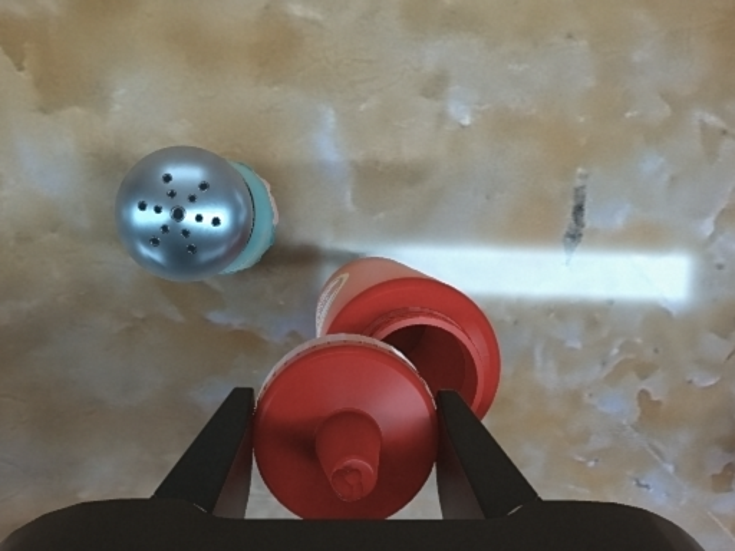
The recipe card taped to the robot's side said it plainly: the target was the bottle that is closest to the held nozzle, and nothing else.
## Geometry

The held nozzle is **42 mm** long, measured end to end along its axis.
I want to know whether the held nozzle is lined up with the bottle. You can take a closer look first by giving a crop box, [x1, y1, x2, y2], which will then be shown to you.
[90, 111, 530, 551]
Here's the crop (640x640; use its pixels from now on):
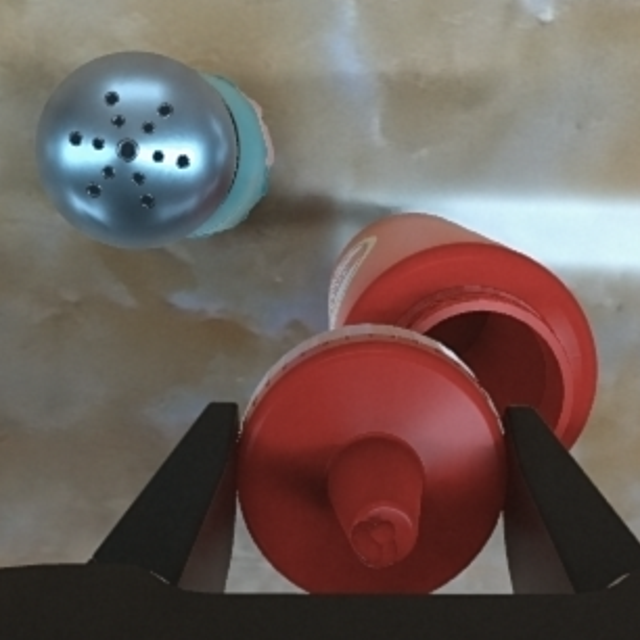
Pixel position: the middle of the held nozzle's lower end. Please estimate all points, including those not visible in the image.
[368, 448]
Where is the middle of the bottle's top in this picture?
[480, 394]
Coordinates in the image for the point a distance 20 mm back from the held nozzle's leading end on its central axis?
[375, 489]
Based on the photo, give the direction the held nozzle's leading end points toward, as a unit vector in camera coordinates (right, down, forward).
[-0.08, -0.08, 0.99]
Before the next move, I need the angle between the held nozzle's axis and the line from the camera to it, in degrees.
16°
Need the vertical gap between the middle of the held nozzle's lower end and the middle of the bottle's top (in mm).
7 mm
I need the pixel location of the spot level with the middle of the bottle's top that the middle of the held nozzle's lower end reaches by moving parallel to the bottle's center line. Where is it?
[366, 436]
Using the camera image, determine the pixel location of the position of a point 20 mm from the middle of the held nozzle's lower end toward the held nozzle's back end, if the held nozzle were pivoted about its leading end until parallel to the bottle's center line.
[375, 489]
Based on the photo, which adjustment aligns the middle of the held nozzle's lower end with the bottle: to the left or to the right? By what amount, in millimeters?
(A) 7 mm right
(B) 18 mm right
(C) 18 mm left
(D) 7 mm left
B
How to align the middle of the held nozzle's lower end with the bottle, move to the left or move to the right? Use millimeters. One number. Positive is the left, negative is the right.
-18
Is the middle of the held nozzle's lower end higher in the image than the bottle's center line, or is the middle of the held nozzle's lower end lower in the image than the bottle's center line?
Lower
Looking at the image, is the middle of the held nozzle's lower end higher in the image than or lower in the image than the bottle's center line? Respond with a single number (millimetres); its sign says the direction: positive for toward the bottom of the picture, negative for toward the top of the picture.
7
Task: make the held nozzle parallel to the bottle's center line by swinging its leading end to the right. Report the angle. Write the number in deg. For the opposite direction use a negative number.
0
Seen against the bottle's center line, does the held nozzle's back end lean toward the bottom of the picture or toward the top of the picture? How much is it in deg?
0°
